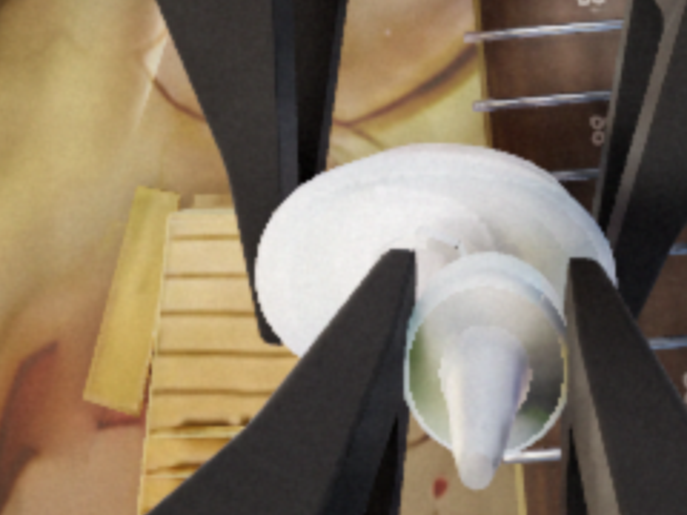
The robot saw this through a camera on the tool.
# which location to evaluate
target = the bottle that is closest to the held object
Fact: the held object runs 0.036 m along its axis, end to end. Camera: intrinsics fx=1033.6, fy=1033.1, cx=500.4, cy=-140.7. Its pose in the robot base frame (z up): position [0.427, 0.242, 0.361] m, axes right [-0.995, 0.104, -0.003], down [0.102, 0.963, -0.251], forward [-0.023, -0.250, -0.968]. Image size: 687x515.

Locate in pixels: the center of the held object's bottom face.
[488, 336]
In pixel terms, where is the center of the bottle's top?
[418, 292]
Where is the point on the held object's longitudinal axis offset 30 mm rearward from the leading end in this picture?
[479, 443]
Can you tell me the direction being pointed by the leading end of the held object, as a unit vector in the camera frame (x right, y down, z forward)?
[0.01, 0.19, 0.98]
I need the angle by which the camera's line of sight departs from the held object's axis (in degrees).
14.1°
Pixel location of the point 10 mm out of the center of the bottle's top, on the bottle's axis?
[410, 308]
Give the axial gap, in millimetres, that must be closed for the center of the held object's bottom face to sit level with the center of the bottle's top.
Can't tell exactly when looking along the axis: roughly 0 to 7 mm. A look from the side would settle it.
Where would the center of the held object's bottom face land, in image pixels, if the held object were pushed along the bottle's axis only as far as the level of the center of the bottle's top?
[489, 328]
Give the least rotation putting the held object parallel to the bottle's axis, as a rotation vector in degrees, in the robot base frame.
[4, -1, 0]
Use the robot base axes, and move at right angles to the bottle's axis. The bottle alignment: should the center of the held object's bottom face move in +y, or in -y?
-y
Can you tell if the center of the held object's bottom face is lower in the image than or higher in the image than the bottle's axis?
Lower
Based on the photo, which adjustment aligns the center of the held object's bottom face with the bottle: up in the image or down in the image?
Up
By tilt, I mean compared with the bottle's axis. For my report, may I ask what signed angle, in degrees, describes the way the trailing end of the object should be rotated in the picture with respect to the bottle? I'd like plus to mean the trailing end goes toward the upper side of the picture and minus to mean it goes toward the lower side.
+3.8°
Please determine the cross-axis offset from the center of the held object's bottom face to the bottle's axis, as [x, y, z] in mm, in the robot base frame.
[7.2, -4.3, 0.0]
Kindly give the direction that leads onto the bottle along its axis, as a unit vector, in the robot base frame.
[0.00, 0.00, -1.00]
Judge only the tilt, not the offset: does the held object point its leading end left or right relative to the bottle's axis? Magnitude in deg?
Right, 0.5°
